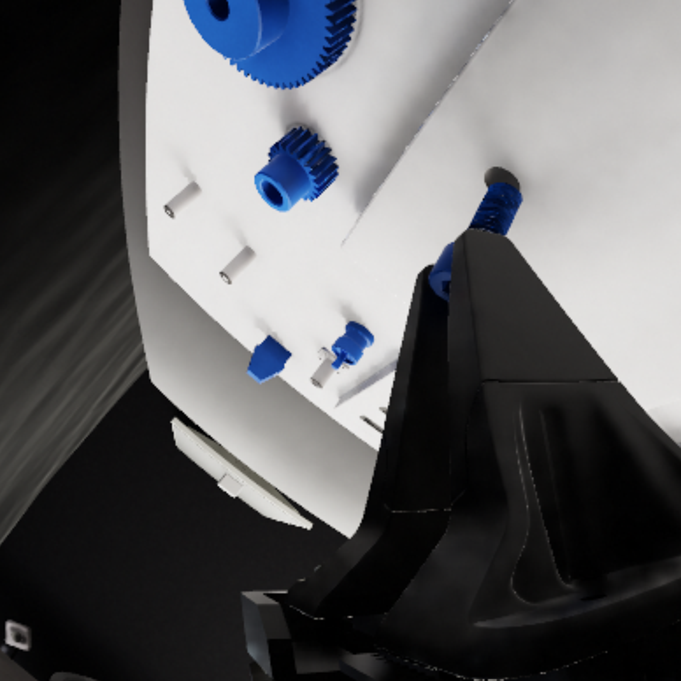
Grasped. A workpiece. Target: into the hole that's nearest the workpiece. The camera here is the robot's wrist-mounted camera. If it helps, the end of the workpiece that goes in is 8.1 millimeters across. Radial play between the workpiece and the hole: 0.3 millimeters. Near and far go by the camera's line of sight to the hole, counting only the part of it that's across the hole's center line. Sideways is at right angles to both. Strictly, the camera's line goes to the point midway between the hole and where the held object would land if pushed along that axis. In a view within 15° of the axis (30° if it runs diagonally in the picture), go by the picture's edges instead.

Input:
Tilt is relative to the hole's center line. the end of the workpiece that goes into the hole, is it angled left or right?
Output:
left
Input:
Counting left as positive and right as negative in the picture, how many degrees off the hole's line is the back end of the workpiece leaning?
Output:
-6°
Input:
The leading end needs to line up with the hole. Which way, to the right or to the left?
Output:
left
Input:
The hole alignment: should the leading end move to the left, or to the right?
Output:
left
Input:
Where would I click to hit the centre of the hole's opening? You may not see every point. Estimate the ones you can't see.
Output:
(501, 183)
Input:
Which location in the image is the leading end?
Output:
(505, 194)
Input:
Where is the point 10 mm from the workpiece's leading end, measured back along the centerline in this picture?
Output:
(489, 226)
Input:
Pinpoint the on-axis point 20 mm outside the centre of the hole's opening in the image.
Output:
(460, 241)
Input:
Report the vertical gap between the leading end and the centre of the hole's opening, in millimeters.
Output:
2.1 mm
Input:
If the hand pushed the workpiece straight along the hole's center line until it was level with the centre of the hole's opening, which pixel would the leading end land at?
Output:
(509, 188)
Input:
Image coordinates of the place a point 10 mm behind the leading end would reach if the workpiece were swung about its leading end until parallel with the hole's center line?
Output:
(486, 222)
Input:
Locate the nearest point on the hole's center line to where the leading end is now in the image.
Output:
(497, 189)
